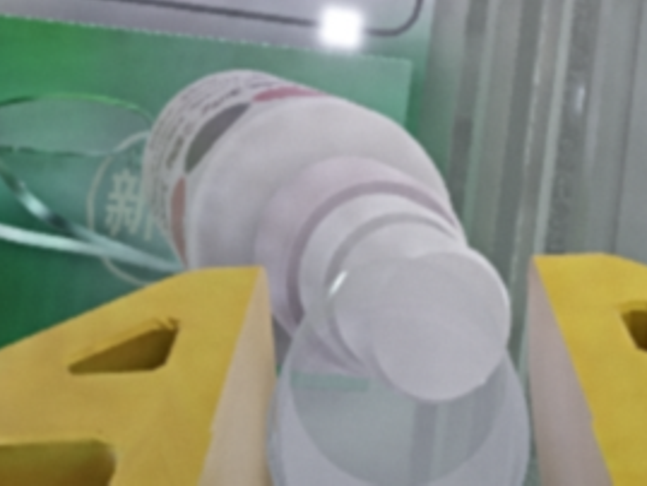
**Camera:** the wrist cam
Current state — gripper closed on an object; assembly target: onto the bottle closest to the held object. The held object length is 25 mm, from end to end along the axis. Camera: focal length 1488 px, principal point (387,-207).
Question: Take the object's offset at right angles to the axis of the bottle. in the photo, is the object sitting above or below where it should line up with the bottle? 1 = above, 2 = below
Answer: 2
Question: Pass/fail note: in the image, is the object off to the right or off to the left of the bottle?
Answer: Off to the left
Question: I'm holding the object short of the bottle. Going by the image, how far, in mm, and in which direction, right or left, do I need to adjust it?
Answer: 4.9 mm, right
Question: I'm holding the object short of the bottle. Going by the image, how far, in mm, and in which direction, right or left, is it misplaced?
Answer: 4.9 mm, left
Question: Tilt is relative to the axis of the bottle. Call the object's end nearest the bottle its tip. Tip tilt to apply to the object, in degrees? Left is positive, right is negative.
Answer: +13.7°
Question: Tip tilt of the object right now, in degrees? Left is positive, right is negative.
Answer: -13.7°
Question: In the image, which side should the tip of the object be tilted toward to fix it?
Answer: Left
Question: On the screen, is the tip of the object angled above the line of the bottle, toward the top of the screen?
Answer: No
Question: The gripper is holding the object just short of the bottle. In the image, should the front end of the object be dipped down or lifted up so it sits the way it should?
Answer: up
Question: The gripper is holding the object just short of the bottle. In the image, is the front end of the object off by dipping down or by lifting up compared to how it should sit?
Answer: down
